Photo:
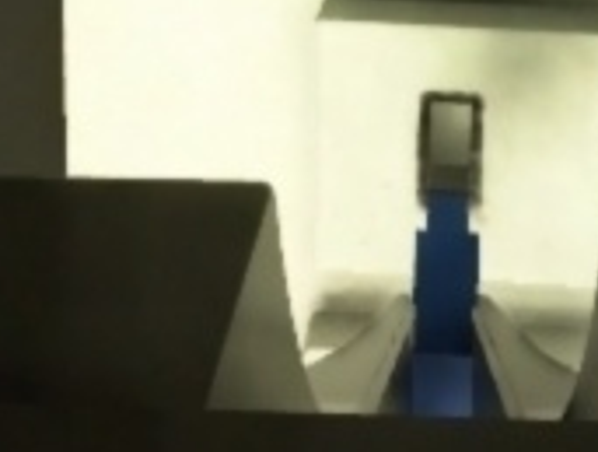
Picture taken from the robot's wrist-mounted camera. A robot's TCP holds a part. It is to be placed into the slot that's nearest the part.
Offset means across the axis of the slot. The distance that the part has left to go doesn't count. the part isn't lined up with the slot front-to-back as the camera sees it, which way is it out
back, away from the camera
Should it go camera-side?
Yes.
